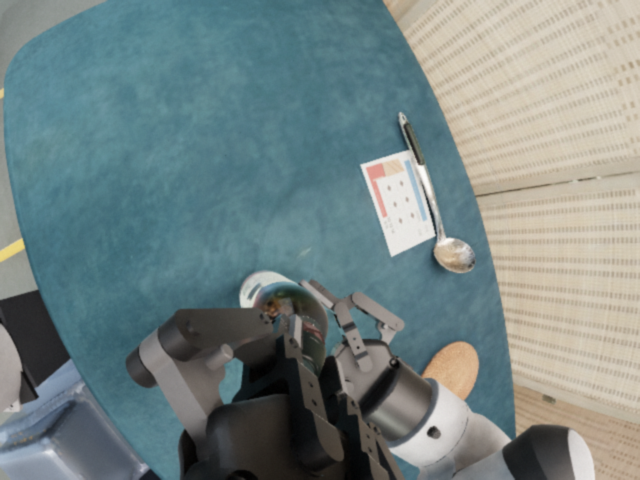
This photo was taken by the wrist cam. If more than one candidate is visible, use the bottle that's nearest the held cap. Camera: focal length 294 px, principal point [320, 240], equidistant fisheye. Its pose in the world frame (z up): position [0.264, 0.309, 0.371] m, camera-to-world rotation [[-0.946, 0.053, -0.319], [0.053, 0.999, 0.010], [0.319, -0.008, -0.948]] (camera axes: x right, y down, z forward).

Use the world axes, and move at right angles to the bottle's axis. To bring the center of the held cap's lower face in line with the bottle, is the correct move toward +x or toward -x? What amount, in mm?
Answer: -x, 7.9 mm
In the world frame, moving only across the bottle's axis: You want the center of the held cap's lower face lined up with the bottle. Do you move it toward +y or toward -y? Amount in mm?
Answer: +y, 4.8 mm
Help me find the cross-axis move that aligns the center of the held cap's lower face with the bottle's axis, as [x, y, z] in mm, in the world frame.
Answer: [-7.9, 4.8, 0.0]
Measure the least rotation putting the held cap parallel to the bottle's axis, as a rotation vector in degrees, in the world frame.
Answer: [20, -33, 0]
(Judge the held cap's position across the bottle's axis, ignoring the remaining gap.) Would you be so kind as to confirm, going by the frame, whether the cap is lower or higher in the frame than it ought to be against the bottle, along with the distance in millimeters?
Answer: Higher, 4.4 mm
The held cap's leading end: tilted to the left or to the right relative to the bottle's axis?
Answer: right
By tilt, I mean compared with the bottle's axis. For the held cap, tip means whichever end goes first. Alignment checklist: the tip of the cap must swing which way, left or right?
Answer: left
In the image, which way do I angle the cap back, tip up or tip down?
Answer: Tip down
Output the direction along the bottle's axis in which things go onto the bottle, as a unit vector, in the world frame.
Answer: [0.00, 0.00, -1.00]
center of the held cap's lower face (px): [302, 348]
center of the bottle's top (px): [307, 345]
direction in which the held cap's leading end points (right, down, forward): [0.23, -0.34, 0.91]
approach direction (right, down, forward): [-0.32, 0.01, 0.95]
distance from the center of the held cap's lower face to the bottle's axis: 9.3 mm
